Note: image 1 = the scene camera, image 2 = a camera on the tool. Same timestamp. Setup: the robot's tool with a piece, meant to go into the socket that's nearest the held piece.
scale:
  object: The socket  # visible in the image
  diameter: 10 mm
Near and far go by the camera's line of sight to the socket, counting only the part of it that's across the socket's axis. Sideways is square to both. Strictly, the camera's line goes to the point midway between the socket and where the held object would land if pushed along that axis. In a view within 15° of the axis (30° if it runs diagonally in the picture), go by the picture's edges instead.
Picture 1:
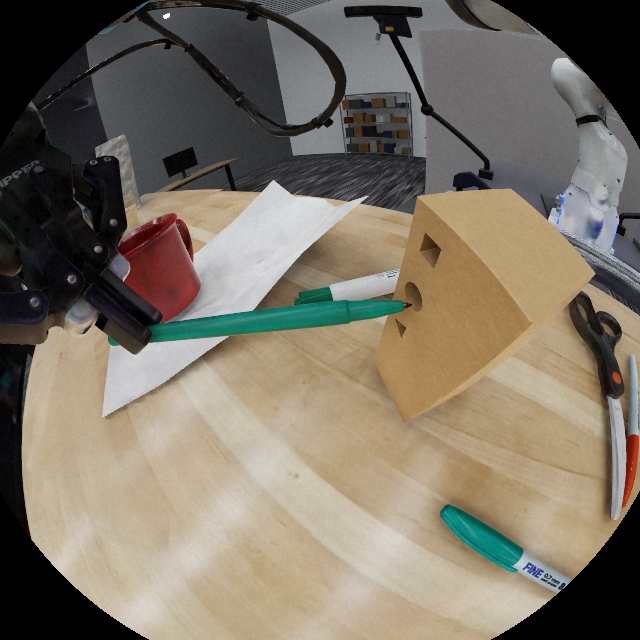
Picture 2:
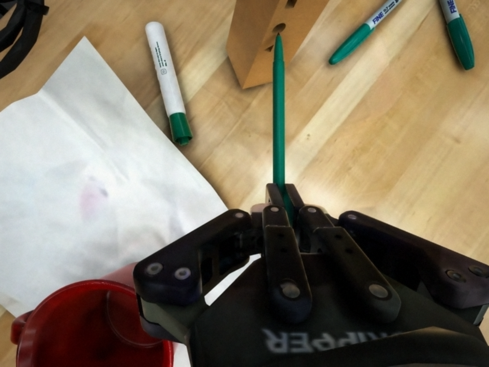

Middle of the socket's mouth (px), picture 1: (413, 296)
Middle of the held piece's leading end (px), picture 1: (411, 304)
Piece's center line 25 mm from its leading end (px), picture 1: (337, 312)
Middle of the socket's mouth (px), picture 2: (278, 28)
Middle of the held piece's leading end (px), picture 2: (278, 32)
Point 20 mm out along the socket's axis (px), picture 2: (289, 54)
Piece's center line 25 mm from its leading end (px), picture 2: (278, 67)
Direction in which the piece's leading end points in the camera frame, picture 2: [0.00, -1.00, 0.03]
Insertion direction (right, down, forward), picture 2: [-0.36, -0.93, 0.08]
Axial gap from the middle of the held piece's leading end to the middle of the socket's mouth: 0.2 mm
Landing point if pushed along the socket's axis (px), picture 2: (278, 32)
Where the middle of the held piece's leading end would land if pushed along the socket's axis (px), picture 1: (412, 304)
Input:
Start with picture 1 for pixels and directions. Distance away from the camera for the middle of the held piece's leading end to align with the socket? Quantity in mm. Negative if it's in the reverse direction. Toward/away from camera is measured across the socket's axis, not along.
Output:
-2.4
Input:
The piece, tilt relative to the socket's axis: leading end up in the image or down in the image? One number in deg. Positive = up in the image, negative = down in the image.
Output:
-13
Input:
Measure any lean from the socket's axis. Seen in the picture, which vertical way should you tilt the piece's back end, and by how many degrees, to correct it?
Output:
Down, 13°
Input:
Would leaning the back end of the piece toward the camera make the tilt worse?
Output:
No
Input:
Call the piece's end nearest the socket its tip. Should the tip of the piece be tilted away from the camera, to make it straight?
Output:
Yes
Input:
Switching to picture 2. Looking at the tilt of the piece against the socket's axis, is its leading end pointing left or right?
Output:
Right
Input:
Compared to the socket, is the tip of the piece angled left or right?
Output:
Right.
